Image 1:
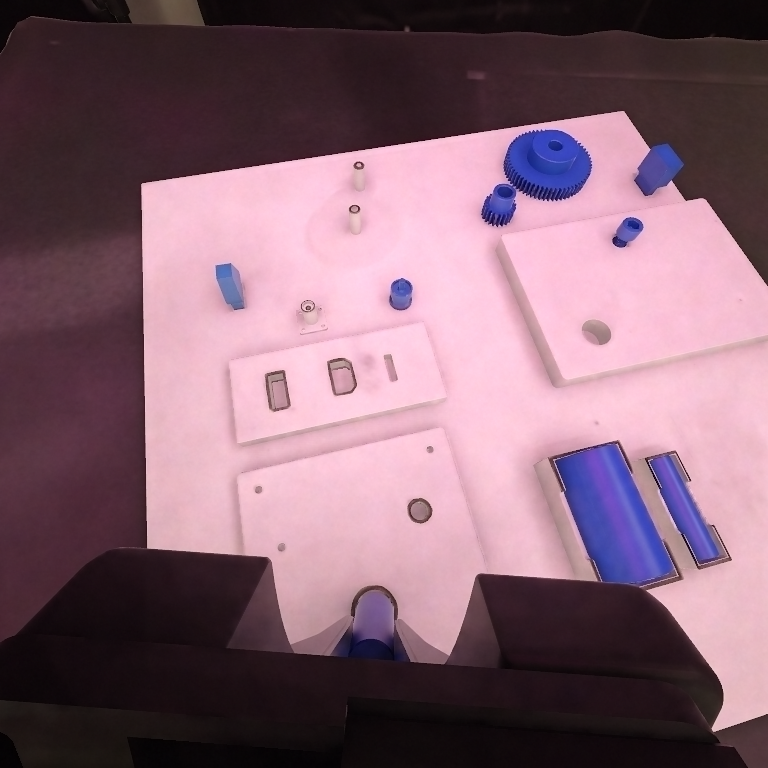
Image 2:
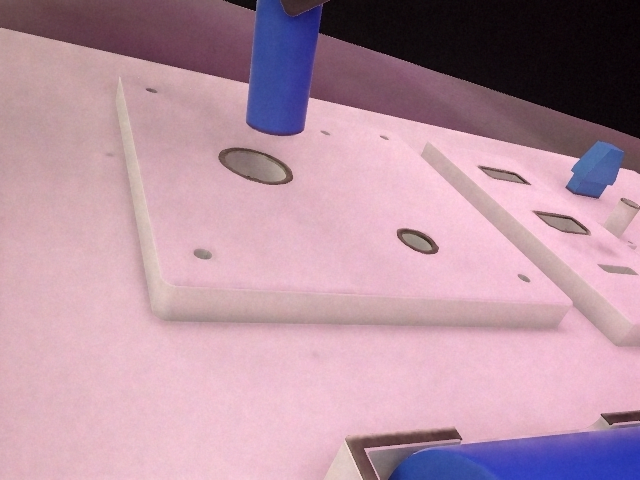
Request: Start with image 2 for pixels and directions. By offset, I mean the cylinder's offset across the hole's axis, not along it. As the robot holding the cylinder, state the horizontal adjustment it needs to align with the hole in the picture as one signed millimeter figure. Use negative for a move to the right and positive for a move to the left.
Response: +2 mm

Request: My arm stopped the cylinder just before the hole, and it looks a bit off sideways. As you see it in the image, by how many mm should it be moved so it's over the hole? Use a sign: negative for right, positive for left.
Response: +2 mm

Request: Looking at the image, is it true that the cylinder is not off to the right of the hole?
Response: No

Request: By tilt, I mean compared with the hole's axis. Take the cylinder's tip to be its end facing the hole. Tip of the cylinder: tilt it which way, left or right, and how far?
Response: 10° to the left

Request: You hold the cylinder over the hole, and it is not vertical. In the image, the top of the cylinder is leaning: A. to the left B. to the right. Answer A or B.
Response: A
